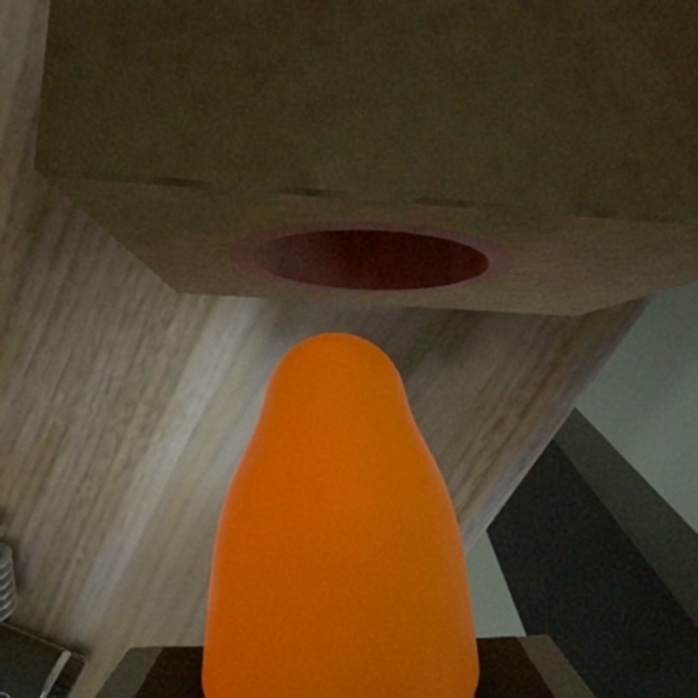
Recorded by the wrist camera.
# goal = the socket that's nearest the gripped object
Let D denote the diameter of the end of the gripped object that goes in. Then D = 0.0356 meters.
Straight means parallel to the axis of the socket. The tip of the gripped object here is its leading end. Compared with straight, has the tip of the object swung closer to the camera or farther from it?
farther
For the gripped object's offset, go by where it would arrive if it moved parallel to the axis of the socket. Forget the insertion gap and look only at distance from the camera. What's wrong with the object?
Too close to the camera.
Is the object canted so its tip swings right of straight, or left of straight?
Left
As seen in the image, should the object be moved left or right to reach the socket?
Right
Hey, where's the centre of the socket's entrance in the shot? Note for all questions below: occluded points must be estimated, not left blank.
x=369, y=266
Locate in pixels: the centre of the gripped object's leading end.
x=333, y=334
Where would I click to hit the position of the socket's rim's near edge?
x=375, y=230
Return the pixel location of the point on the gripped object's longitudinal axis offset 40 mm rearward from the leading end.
x=340, y=612
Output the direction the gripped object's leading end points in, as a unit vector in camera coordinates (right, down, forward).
[-0.03, -0.99, 0.16]
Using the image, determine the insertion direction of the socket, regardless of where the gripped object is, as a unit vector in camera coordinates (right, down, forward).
[0.04, -0.99, 0.09]
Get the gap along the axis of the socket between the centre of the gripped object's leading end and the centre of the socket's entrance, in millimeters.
11.2 mm
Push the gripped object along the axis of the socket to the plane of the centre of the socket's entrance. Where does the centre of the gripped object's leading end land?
x=336, y=262
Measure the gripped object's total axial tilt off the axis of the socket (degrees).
6 deg
